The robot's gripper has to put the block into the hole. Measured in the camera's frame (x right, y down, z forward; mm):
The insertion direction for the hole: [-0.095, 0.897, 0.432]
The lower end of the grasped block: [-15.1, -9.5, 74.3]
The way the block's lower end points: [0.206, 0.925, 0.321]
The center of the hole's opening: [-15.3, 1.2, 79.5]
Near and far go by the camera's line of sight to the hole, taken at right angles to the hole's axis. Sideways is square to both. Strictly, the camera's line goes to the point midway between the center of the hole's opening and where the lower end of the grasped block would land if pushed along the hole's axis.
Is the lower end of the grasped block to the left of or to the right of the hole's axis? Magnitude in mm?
left, 1 mm

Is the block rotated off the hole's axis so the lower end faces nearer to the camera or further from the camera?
nearer

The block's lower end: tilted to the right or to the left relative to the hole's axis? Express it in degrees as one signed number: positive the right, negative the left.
16
